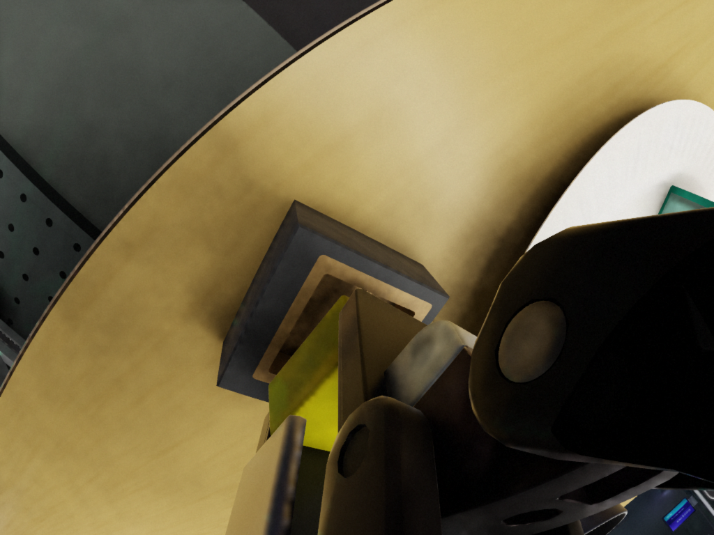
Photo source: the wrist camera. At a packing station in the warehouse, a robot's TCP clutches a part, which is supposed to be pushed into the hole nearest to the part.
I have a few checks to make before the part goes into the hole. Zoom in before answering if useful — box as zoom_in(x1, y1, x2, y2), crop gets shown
zoom_in(210, 230, 480, 500)
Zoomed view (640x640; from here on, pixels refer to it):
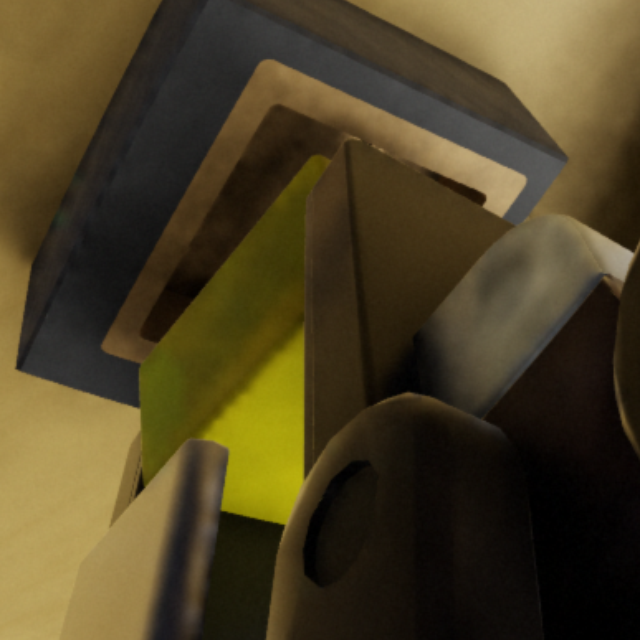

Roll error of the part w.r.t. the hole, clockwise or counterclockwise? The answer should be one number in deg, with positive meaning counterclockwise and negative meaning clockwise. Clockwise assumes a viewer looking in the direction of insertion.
-7

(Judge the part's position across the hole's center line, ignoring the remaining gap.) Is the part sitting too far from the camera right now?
Yes

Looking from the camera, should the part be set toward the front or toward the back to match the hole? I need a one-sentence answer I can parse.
It should be set toward the front.

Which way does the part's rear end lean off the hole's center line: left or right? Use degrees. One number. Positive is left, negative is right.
0
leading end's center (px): (322, 316)
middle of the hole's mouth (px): (310, 269)
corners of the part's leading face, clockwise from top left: (314, 147), (507, 258), (328, 440), (136, 365)
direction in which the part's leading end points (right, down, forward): [-0.20, -0.43, 0.88]
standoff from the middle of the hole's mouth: 5.5 mm
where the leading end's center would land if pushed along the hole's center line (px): (313, 283)
